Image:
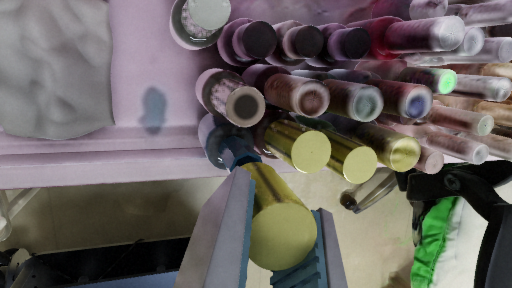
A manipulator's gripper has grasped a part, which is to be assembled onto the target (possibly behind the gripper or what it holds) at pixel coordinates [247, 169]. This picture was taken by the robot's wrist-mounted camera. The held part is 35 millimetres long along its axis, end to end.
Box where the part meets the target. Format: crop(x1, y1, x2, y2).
crop(180, 90, 320, 230)
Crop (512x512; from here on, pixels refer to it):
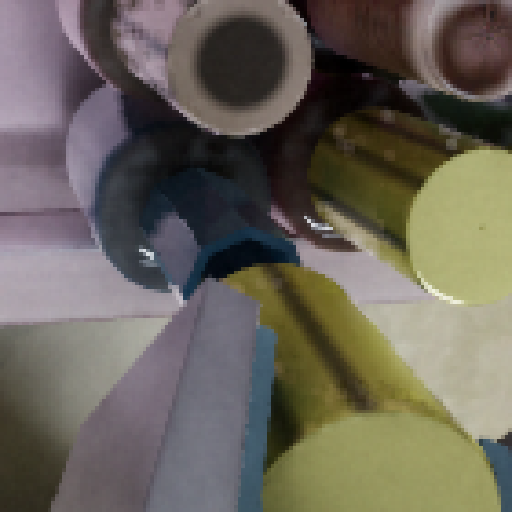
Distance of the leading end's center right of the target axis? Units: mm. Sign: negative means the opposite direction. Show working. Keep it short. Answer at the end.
Leading end at x=270, y=359, target at x=246, y=290
Gap along the axis ≈ 23.3 mm
Pushed straight on, it lands at x=218, y=284
Its miss has a component of 28.7 px left
Scale that way ≈ 7.96 px/mm
Offset = 28.7 / 7.96 = 3.6 mm
Answer: -3.6
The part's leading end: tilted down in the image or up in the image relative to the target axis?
Down
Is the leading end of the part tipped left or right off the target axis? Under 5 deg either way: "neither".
neither
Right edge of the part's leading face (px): x=368, y=350
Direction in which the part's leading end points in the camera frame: [-0.22, -0.24, 0.95]
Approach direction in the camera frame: [-0.28, -0.26, 0.92]
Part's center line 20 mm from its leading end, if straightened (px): x=333, y=451
